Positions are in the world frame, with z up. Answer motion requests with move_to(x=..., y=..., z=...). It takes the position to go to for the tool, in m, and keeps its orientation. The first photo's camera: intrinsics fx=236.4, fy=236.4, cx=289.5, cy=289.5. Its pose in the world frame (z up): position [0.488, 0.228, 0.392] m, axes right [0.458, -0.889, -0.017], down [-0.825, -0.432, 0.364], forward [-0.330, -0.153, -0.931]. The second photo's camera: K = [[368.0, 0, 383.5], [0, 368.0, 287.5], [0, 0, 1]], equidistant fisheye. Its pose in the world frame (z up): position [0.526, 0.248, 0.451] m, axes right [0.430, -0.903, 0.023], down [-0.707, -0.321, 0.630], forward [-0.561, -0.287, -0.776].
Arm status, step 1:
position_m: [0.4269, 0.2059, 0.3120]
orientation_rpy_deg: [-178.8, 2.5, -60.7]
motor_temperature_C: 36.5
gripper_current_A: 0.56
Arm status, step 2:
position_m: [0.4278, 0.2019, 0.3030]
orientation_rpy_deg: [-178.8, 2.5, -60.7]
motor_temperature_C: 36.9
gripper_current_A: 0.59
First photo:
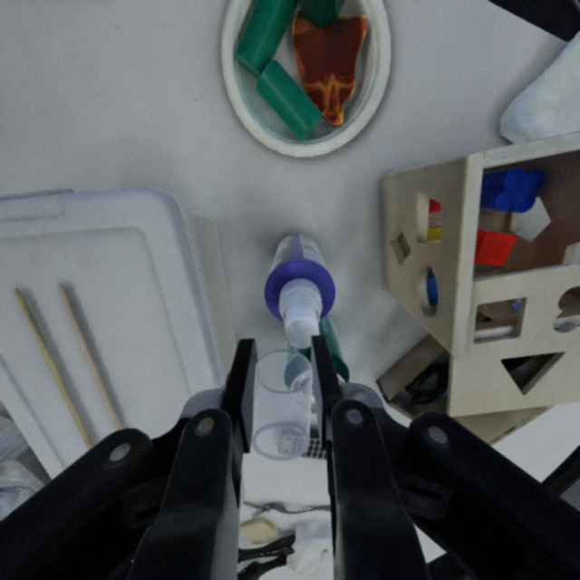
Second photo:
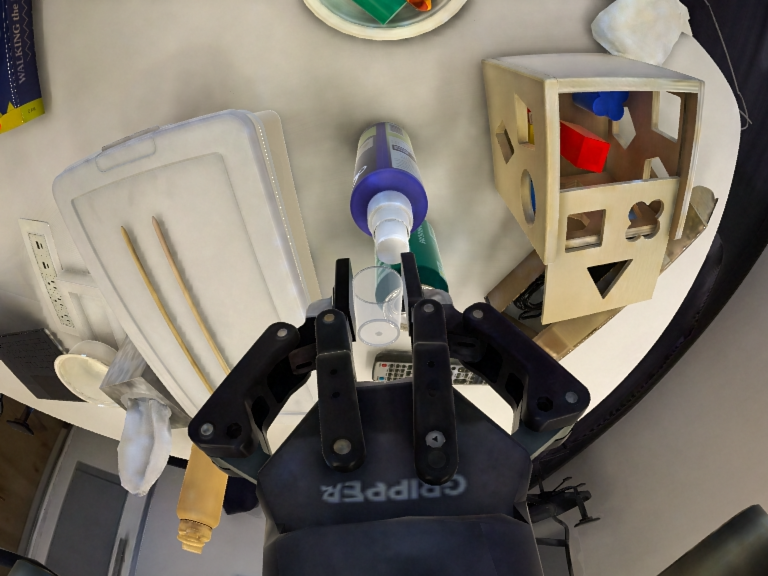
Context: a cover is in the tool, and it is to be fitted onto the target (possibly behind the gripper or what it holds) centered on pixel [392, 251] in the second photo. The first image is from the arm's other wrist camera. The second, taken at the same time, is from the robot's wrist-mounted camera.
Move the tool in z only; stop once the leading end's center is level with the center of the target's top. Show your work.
Now at [0.4278, 0.2019, 0.3030]
Move by [0.0000, 0.0000, -0.0174]
x: 0.4278 + 0.0000 = 0.4278
y: 0.2019 + 0.0000 = 0.2019
z: 0.3030 - 0.0174 = 0.2856
=> move_to(x=0.4278, y=0.2019, z=0.2856)
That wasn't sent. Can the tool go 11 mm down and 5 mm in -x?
move_to(x=0.4228, y=0.2019, z=0.2920)
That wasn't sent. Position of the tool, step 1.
[0.4269, 0.2059, 0.3120]
